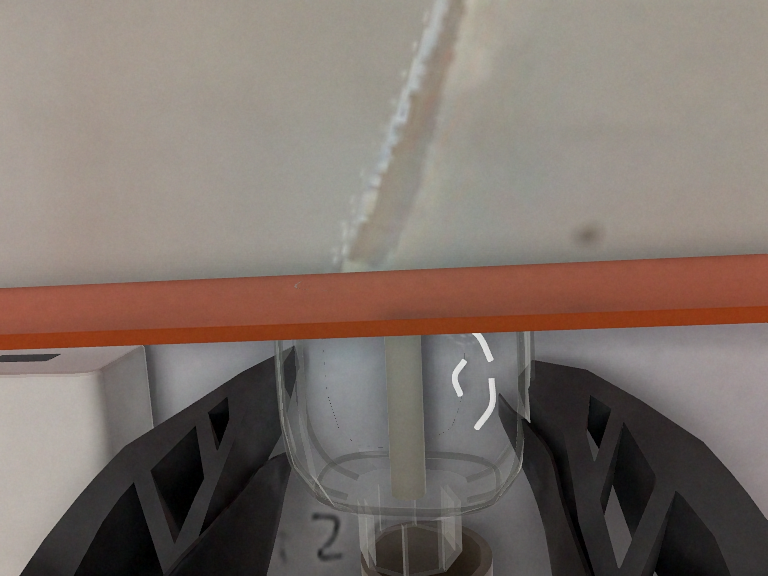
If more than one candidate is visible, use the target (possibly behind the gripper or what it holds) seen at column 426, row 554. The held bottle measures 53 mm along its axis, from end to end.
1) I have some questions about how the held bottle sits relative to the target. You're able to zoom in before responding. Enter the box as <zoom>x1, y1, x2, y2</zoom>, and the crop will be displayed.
<zoom>270, 216, 630, 576</zoom>
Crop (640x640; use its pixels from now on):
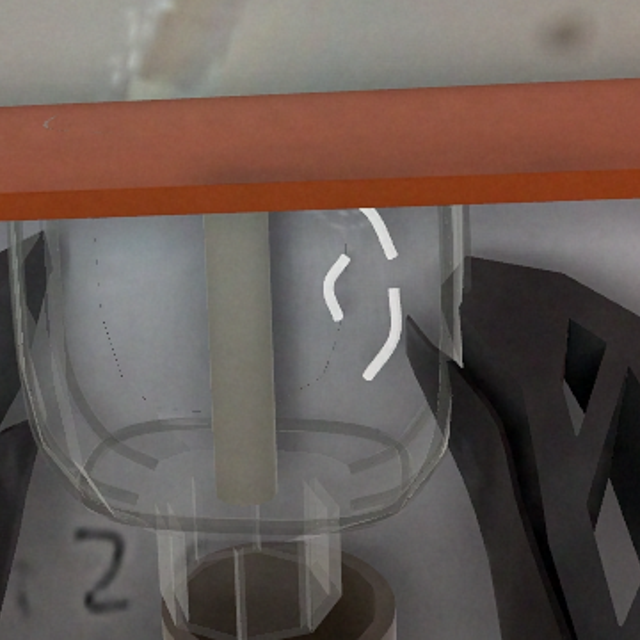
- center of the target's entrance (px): [277, 601]
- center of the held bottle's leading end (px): [250, 592]
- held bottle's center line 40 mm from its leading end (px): [235, 237]
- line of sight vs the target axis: 58°
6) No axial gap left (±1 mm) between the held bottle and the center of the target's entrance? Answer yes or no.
yes
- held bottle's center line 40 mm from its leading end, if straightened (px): [234, 238]
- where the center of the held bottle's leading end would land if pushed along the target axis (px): [250, 593]
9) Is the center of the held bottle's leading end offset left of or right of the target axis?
left
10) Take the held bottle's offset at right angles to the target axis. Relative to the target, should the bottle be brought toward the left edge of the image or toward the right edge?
It should be brought toward the right edge.
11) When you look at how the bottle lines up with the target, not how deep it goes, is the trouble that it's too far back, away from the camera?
Yes
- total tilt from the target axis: 1°
